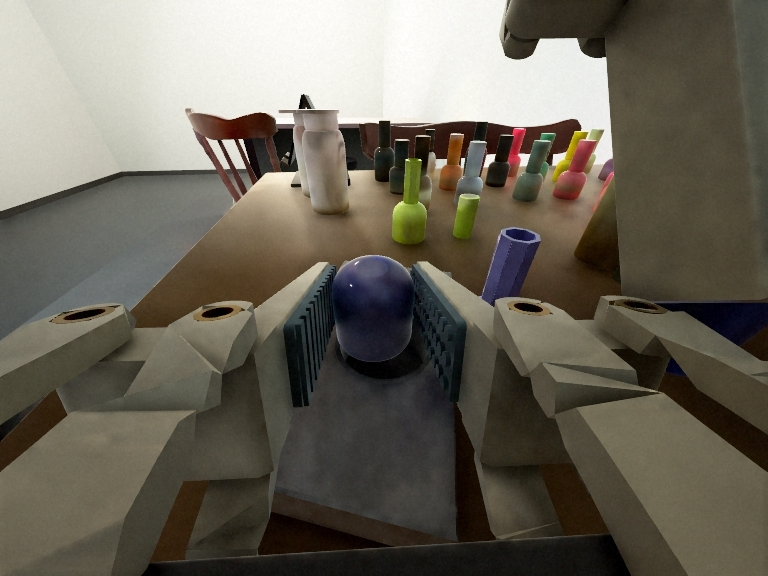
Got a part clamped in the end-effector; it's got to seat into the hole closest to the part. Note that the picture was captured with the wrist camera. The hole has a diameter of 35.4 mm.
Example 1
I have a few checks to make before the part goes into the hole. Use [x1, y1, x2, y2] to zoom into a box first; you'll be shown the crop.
[270, 230, 490, 450]
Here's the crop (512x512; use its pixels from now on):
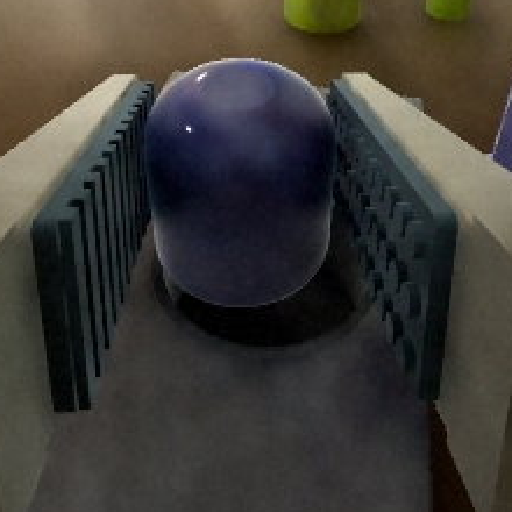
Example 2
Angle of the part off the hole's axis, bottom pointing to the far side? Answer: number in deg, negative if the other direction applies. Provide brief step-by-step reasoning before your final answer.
If it were straight, the part would be seen about 44° from end-on
It's seen about 40° from end-on
Its upper end leans 44 - 40 = 4° to the near side, so its bottom points to the far side
Answer: 4
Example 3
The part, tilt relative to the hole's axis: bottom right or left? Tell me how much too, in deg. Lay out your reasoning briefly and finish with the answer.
Bottom at (242, 238)
30 mm back along its center line: (239, 101)
If it were straight, that would be at (240, 93)
The difference has a component of 0.4 px left
At about 6.97 px/mm, that's 0.4 / 6.97 = 0.1 mm
Its upper end leans asin(0.1 / 30) = 0° that way
Answer: 0 degrees
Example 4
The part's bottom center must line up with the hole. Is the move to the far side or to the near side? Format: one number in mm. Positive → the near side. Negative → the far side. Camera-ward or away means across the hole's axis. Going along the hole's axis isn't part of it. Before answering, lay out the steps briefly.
Bottom at (242, 238), hole at (266, 255)
Gap along the axis ≈ 0.9 mm
Pushed straight in, it lands at (243, 242)
Its miss has a component of 14.1 px to the far side
Scale that way ≈ 4.31 px/mm
Offset = 14.1 / 4.31 = 3.3 mm
Answer: 3.3
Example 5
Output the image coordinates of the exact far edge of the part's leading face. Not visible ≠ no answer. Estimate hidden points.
(243, 179)
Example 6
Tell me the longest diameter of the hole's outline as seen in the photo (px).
208 px
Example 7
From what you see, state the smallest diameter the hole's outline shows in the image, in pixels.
159 px
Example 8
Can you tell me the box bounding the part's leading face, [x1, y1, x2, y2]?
[158, 179, 326, 312]
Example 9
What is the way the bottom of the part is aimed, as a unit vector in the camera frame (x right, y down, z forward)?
[-0.01, 0.76, 0.65]
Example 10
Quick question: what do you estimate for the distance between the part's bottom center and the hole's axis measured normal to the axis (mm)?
5.3 mm
